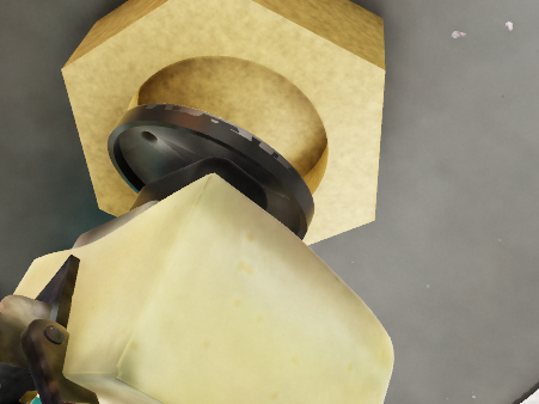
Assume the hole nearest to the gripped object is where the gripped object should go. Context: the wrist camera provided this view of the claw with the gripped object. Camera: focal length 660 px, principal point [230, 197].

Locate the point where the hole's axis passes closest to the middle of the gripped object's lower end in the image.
[214, 182]

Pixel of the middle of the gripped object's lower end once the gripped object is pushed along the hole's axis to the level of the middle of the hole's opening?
[223, 141]

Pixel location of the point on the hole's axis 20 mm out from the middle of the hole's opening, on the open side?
[214, 184]

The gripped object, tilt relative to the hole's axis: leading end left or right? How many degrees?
10° right

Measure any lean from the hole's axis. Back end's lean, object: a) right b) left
b

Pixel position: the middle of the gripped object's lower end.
[213, 174]

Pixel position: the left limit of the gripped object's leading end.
[117, 129]

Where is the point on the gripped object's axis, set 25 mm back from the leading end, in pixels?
[180, 239]

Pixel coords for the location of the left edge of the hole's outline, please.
[125, 120]

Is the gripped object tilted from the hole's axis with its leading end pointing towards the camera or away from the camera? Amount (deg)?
24° towards

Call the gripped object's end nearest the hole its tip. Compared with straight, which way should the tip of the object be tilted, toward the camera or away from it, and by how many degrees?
Away from the camera, 24°

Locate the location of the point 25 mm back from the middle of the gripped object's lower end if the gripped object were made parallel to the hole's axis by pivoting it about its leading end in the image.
[198, 226]

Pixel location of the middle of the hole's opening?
[224, 149]

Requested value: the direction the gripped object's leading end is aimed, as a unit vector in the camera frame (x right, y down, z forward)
[0.40, -0.81, 0.43]

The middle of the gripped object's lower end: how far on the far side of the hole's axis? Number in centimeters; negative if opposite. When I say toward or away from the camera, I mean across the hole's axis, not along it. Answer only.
-0.3

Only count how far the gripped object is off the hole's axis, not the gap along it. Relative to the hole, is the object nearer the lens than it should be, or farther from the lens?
Nearer
